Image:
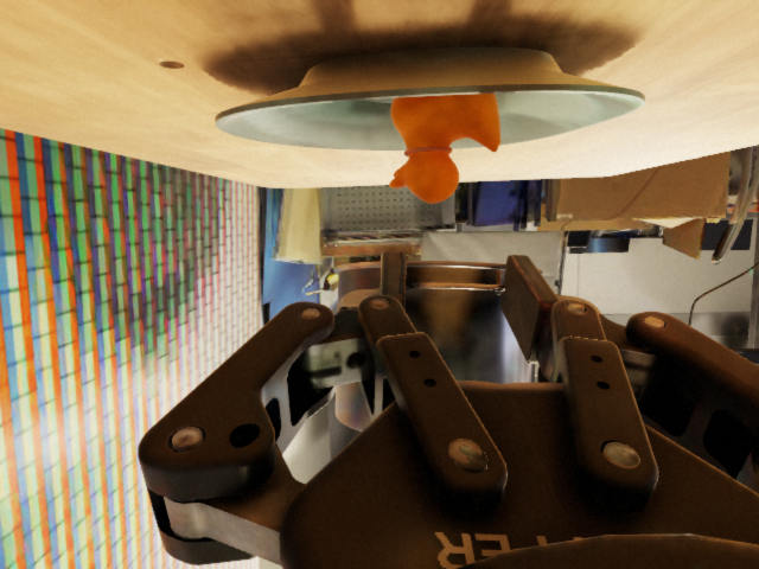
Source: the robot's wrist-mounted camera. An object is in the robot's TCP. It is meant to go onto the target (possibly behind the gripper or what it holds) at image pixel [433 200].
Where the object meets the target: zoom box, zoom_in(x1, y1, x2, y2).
zoom_in(270, 130, 620, 480)
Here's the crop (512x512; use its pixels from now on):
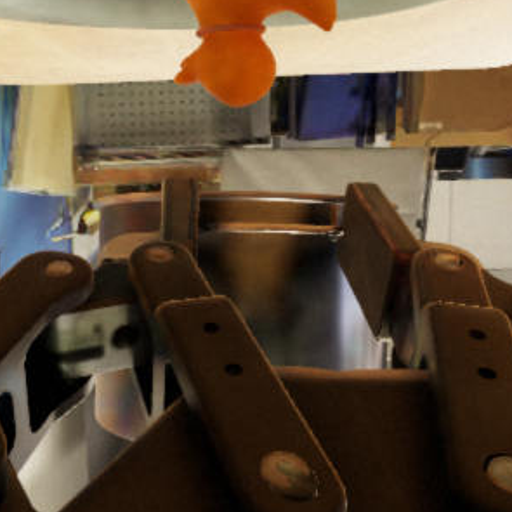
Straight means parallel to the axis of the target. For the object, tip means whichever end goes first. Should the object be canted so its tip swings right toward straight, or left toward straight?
Left
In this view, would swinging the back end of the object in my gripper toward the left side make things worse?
Yes
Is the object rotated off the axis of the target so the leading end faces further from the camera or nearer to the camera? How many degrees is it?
further, 11 degrees
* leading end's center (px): [241, 205]
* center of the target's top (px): [239, 102]
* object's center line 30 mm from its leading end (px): [239, 298]
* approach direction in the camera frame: [-0.03, -0.99, -0.14]
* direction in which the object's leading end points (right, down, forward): [0.02, -1.00, 0.05]
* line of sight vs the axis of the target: 88 degrees
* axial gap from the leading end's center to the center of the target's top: 32.5 mm
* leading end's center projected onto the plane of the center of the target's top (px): [239, 103]
